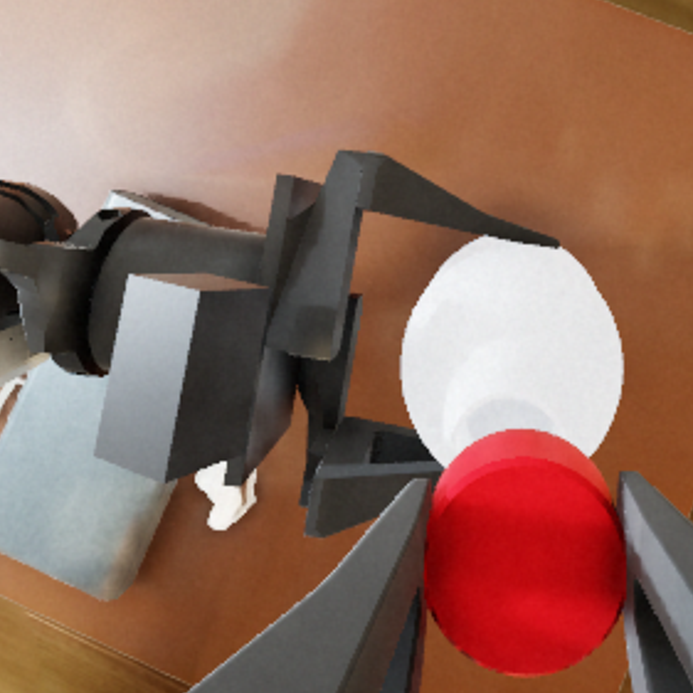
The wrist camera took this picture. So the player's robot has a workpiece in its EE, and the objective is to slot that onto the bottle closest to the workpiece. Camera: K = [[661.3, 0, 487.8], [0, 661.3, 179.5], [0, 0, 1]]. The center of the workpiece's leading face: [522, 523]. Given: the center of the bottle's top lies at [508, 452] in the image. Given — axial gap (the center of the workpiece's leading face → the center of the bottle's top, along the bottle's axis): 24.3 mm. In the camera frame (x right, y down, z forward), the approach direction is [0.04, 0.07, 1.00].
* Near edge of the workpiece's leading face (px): [522, 427]
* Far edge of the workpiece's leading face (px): [522, 621]
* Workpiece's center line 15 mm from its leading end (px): [525, 567]
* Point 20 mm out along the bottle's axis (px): [507, 491]
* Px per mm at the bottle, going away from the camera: 5.0
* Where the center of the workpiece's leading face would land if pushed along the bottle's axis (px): [520, 470]
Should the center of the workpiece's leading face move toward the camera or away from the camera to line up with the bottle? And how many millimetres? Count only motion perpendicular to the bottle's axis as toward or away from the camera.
Toward, 3.4 mm
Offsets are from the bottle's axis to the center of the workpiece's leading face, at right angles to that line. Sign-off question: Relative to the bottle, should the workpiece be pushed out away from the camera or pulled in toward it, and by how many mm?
In toward the camera, 3.4 mm
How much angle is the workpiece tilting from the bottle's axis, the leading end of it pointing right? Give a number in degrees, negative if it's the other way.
-1
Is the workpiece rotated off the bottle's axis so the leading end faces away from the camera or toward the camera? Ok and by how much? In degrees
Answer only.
Away, 1°
